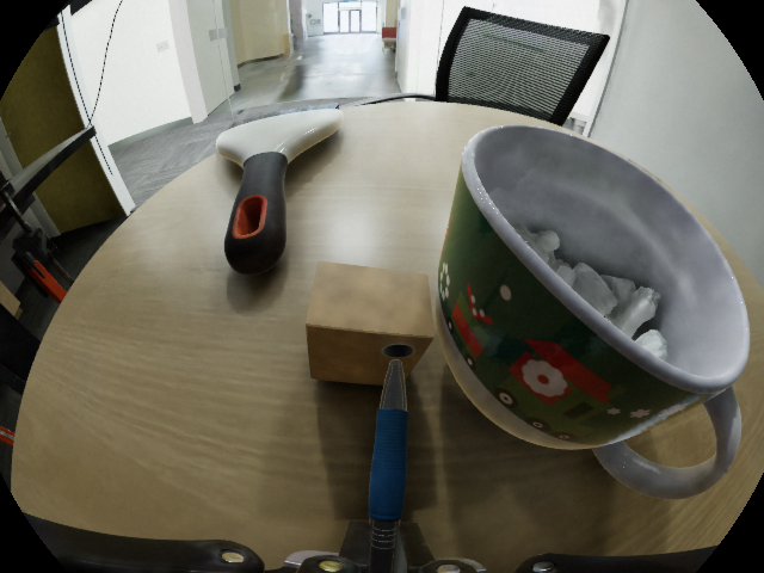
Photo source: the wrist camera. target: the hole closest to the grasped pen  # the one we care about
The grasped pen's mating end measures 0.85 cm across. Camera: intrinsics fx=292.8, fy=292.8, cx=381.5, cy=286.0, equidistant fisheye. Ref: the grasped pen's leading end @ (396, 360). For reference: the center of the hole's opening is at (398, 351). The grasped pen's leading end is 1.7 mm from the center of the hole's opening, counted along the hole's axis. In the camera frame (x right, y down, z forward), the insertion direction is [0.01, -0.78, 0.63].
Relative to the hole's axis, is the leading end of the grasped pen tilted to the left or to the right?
right
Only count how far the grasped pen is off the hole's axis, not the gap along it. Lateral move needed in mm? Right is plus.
0.8 mm
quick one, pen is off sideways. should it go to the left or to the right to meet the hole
to the right
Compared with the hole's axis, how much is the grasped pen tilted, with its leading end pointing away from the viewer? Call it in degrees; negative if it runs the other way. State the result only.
-10.7
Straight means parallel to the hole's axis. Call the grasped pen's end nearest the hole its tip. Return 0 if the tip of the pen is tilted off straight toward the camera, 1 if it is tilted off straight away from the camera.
0
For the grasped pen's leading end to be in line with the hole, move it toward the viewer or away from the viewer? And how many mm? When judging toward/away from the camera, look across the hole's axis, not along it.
3.9 mm toward
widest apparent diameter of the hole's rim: 30 px
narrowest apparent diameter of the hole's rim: 13 px
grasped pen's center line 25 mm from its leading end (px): (390, 434)
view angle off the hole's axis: 63.9°
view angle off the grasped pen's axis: 76.6°
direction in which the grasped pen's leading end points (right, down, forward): [0.08, -0.88, 0.47]
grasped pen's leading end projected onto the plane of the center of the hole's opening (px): (396, 356)
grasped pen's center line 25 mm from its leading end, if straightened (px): (396, 433)
